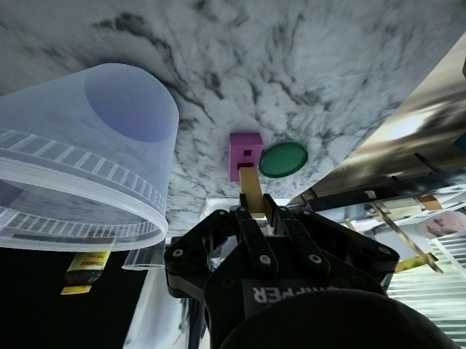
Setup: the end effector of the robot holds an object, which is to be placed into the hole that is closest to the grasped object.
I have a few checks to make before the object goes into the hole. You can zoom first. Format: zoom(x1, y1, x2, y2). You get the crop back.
zoom(190, 140, 290, 240)
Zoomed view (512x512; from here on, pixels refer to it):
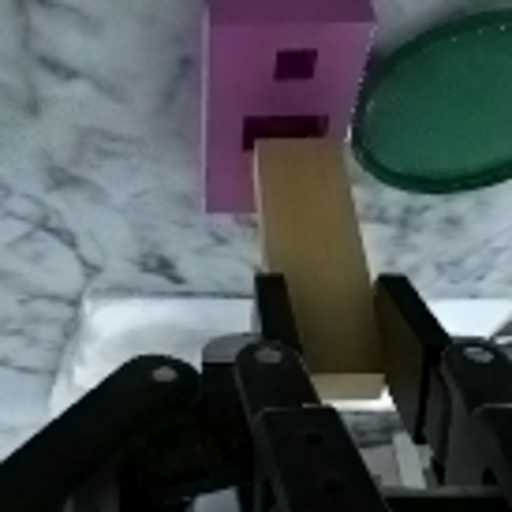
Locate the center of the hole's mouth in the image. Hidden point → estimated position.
x=285, y=133
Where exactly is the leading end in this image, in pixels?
x=295, y=154
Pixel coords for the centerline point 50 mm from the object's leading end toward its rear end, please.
x=317, y=298
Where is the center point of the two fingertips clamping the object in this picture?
x=325, y=313
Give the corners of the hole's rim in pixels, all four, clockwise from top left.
x=244, y=117, x=331, y=114, x=323, y=148, x=241, y=151
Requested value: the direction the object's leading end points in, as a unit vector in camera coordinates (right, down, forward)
[-0.04, -0.75, 0.66]
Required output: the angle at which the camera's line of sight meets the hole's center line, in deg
49°
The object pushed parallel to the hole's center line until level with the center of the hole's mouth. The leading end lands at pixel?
x=291, y=133
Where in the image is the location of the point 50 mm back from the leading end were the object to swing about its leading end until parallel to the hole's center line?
x=321, y=303
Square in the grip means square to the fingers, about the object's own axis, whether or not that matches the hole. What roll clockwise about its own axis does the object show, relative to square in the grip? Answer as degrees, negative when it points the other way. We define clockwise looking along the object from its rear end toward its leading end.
-1
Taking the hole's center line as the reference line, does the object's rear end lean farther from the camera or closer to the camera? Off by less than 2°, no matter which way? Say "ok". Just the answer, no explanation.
Closer
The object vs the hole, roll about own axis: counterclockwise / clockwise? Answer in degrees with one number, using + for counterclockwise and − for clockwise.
+1
